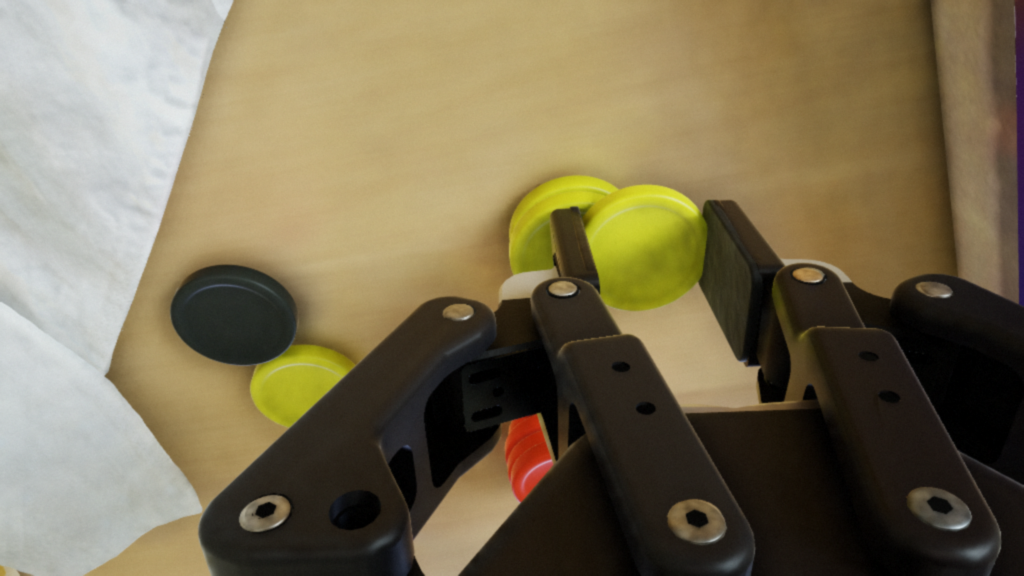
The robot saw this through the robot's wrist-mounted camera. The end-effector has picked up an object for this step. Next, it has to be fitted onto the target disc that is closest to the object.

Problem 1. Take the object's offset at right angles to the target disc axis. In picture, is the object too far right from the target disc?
Yes
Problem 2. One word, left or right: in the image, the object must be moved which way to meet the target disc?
left
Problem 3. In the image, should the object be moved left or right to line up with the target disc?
Left
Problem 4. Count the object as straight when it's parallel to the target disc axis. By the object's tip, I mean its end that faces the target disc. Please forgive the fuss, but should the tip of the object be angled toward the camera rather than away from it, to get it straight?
Yes
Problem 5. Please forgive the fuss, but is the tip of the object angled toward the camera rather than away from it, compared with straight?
No
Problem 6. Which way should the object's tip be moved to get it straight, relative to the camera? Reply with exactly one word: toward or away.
toward
